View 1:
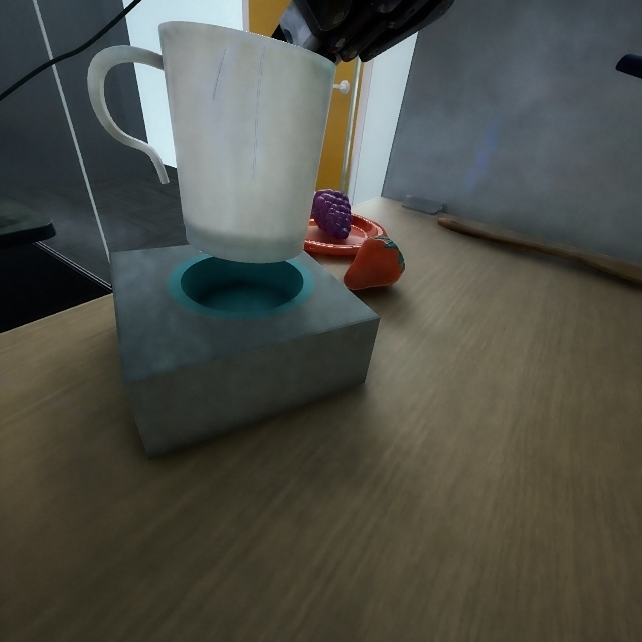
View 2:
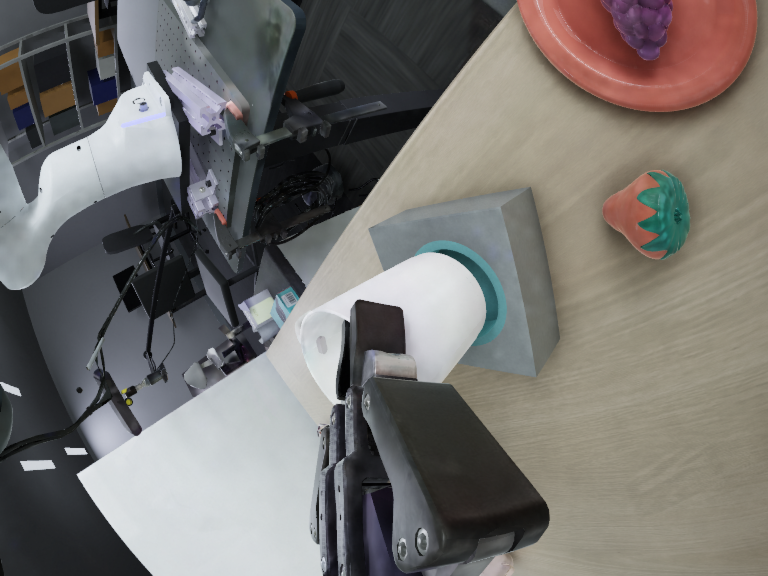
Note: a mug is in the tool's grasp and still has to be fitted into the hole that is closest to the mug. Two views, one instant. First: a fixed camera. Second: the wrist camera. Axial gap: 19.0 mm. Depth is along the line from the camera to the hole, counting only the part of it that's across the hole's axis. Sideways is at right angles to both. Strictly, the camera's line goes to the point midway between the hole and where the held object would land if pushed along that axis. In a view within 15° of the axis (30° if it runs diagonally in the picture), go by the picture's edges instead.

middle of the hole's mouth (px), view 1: (244, 278)
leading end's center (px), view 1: (247, 240)
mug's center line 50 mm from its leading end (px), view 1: (251, 139)
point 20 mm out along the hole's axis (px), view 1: (242, 244)
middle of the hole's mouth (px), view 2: (454, 296)
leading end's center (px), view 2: (441, 300)
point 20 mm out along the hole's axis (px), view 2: (437, 310)
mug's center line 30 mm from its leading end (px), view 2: (414, 323)
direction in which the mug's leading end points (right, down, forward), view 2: [0.63, -0.43, 0.65]
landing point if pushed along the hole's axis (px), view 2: (457, 286)
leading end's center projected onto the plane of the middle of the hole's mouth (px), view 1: (248, 271)
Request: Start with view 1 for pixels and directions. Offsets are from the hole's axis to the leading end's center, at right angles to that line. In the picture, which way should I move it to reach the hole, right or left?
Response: left
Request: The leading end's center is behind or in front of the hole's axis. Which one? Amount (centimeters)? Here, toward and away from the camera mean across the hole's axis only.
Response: behind, 0.86 cm
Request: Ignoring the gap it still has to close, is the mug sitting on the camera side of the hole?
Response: No
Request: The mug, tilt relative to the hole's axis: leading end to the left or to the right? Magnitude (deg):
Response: left, 4 deg
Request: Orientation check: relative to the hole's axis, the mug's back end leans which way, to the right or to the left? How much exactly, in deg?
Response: right, 4 deg
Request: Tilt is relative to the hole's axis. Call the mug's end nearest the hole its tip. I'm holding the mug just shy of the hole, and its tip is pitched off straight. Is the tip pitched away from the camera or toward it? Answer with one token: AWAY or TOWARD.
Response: TOWARD
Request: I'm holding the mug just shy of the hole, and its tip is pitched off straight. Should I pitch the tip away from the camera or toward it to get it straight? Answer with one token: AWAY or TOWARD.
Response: AWAY
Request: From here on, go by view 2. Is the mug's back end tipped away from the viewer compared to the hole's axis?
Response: no
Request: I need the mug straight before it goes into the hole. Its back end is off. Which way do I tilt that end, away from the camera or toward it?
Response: Away from the camera.
